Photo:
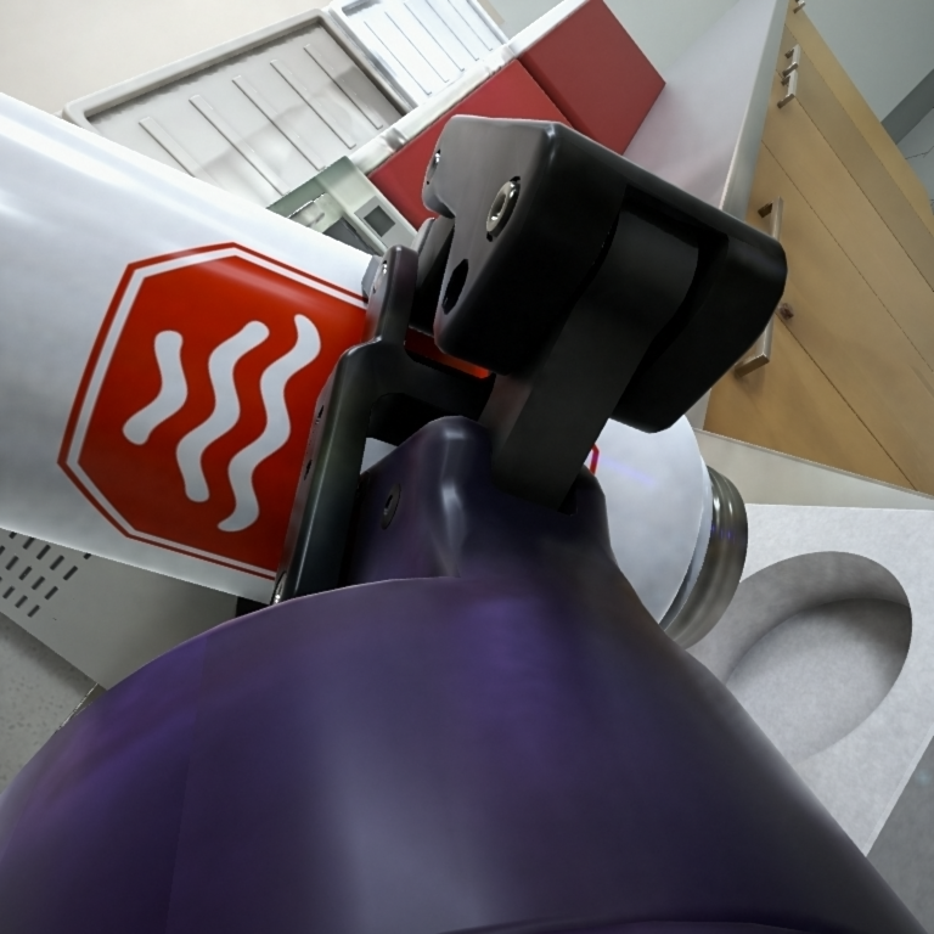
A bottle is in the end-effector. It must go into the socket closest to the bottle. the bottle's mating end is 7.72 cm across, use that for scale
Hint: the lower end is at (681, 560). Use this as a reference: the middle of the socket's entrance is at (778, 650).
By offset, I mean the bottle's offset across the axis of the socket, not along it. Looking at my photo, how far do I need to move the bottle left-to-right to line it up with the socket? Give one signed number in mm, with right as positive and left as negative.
+2.6 mm

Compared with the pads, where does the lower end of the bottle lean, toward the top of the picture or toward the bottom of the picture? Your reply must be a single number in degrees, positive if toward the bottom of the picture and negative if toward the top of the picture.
0

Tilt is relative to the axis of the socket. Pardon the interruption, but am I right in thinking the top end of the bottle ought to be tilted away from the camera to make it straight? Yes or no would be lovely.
Yes

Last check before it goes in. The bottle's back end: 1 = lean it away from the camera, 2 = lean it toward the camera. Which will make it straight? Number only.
1

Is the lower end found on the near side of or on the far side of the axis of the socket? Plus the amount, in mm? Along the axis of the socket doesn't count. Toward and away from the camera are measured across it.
far side, 9.6 mm

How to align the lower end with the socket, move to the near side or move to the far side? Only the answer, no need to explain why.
near side

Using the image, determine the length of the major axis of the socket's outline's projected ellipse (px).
265 px

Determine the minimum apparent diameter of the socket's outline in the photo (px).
186 px

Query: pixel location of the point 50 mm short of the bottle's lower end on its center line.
(535, 508)

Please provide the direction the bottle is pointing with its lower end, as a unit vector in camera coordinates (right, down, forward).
[0.90, 0.33, 0.29]

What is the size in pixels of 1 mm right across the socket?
3.4

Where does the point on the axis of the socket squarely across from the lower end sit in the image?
(700, 567)

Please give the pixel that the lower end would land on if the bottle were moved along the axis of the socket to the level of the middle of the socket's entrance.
(757, 640)
